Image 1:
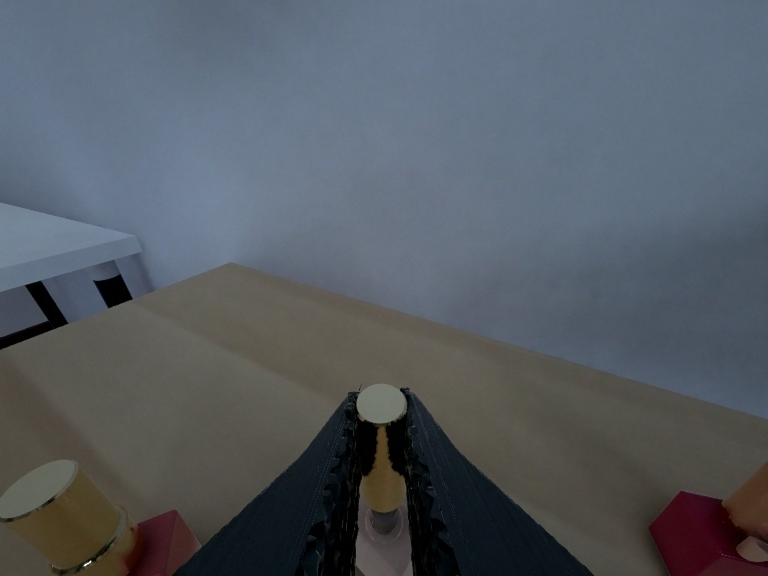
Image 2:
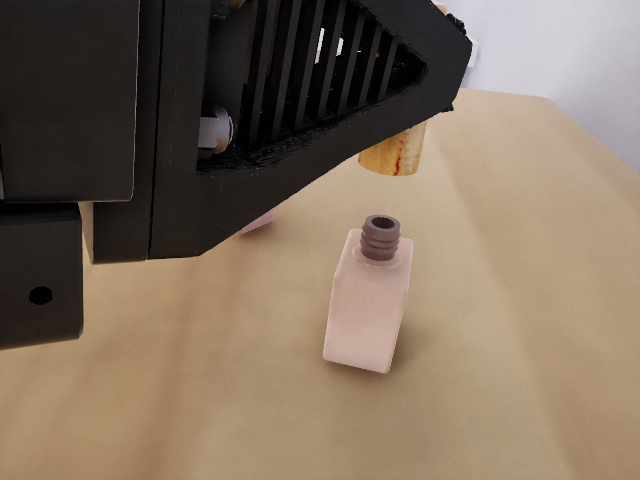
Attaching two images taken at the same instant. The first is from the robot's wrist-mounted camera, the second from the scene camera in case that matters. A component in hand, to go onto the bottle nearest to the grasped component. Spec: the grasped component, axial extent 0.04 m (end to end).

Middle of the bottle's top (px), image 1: [384, 505]
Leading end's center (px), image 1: [383, 484]
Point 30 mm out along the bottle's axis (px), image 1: [383, 457]
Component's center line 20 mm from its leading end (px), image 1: [382, 447]
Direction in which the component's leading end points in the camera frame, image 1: [0.02, 0.89, 0.46]
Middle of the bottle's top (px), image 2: [383, 222]
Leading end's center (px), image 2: [387, 163]
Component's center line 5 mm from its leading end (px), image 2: [391, 145]
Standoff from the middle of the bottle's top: 18.2 mm
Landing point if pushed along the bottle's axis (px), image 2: [377, 223]
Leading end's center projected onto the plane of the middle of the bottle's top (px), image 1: [384, 512]
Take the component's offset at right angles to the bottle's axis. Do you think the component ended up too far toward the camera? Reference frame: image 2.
Yes
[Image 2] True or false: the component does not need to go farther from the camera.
False
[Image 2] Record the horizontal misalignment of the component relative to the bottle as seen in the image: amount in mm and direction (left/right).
1.6 mm left
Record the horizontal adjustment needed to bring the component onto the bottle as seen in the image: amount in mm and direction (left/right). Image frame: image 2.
1.6 mm right
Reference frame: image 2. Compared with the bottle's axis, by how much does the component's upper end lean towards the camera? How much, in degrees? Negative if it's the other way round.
-1
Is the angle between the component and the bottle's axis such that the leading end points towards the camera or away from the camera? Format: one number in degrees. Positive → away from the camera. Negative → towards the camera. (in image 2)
-1
